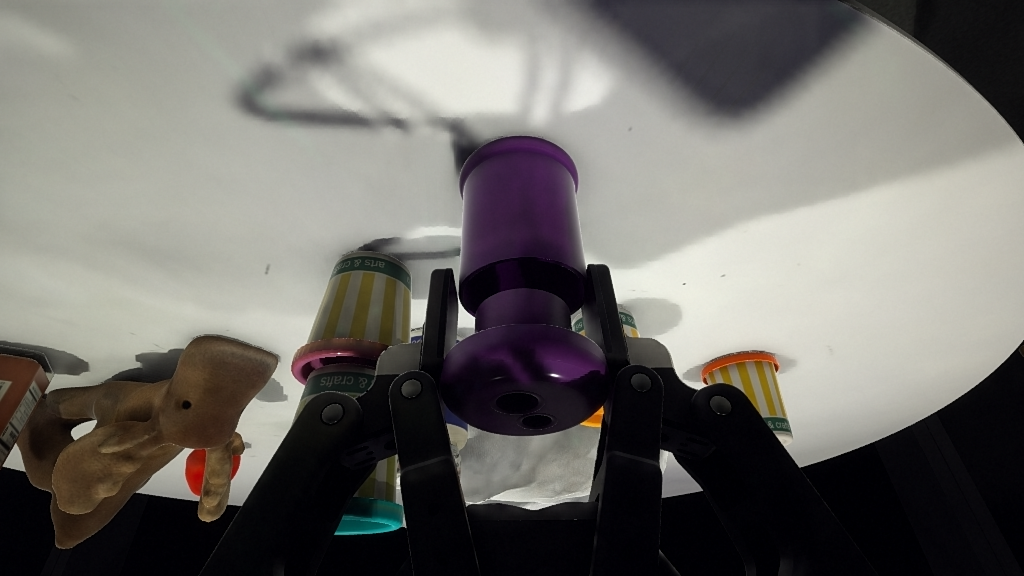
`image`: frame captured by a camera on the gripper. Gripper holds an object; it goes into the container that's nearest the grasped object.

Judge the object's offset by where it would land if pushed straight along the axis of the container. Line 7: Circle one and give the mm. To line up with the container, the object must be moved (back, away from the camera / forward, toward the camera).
Back, away from the camera, 4.9 mm

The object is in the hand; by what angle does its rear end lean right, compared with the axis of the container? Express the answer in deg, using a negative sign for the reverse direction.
0

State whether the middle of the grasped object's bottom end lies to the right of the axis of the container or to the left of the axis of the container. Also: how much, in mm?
Left, 0.6 mm

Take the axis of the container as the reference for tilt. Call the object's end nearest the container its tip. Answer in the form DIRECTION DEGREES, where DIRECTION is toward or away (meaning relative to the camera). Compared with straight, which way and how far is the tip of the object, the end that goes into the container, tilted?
away 6
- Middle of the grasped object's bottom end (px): [522, 318]
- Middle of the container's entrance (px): [523, 296]
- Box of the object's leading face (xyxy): [475, 288, 570, 344]
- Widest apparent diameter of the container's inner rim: 120 px
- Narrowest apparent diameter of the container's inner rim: 65 px
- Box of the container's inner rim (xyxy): [464, 261, 583, 325]
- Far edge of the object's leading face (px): [523, 344]
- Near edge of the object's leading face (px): [521, 288]
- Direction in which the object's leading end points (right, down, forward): [-0.01, -0.77, 0.64]
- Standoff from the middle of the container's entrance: 11.0 mm
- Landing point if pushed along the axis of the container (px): [521, 288]
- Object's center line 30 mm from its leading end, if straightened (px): [526, 415]
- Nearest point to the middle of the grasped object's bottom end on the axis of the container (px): [525, 326]
